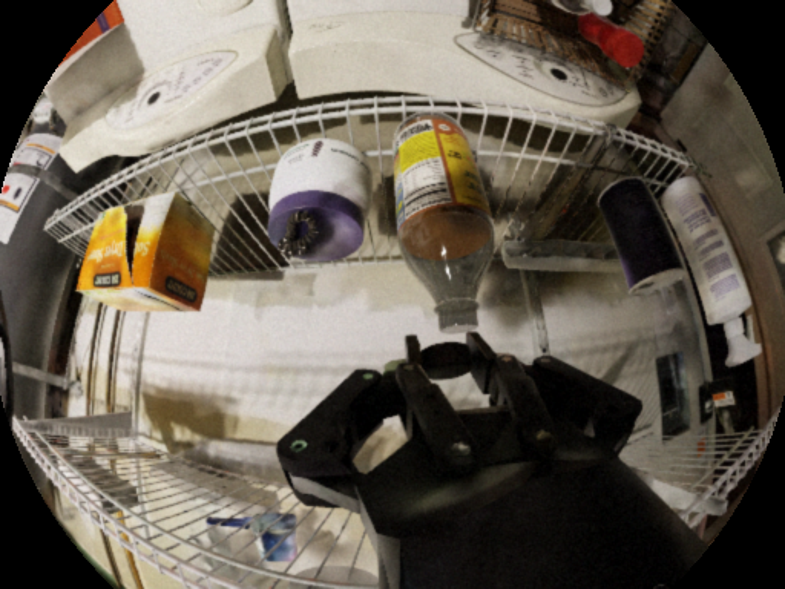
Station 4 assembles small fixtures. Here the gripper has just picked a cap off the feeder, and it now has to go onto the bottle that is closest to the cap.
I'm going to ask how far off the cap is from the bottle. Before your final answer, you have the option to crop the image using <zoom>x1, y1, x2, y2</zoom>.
<zoom>350, 280, 510, 440</zoom>
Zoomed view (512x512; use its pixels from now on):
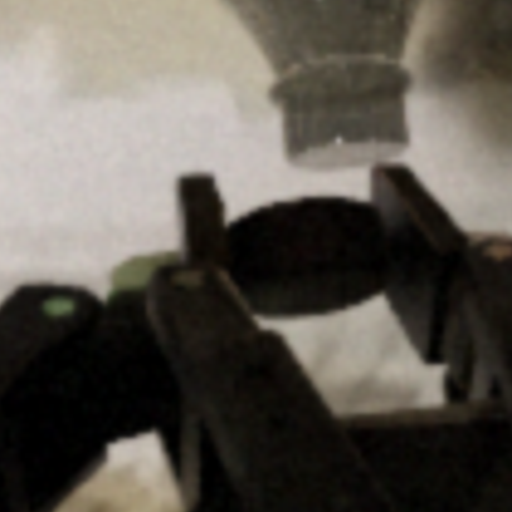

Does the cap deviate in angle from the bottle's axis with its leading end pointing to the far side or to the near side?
Far side

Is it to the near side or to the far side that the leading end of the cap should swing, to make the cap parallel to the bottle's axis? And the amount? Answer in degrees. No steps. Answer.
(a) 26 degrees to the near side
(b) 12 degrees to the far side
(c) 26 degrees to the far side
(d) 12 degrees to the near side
d

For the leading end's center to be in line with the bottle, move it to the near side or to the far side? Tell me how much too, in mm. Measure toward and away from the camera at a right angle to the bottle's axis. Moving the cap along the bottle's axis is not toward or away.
Hard to tell from this view: somewhere between 1 mm to the near side and 16 mm to the far side. A closer look or another angle would help.

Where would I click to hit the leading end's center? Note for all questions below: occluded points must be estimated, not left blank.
x=301, y=229

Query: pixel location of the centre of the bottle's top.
x=347, y=157

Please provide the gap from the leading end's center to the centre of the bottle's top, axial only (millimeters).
14

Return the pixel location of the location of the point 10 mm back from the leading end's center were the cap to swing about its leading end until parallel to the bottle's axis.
x=304, y=284

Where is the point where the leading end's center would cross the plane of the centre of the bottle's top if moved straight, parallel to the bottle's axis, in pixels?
x=296, y=153
